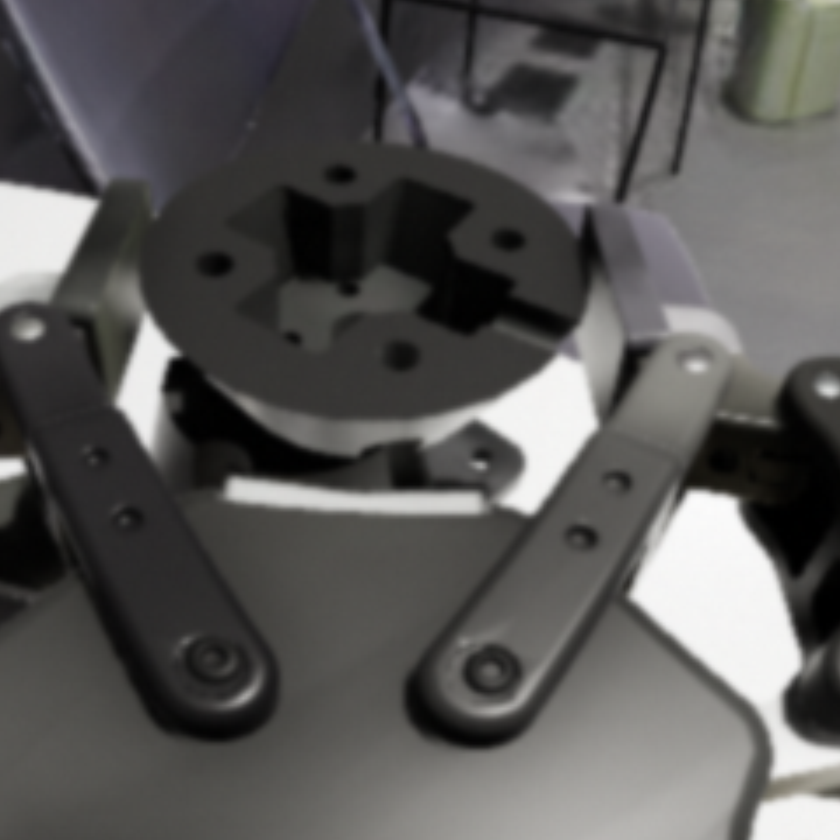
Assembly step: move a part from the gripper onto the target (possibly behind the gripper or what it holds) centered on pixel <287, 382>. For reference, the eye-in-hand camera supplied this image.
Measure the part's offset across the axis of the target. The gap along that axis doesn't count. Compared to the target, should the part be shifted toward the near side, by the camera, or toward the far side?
Toward the far side, 4 mm.
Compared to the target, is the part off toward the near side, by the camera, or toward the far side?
Toward the near side, 4 mm.
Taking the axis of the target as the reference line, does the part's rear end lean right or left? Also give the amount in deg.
1° left
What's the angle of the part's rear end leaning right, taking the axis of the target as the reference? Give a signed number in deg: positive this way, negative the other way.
-1
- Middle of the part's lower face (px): [359, 359]
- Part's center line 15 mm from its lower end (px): [362, 297]
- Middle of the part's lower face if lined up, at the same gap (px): [287, 343]
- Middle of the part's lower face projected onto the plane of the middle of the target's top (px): [357, 398]
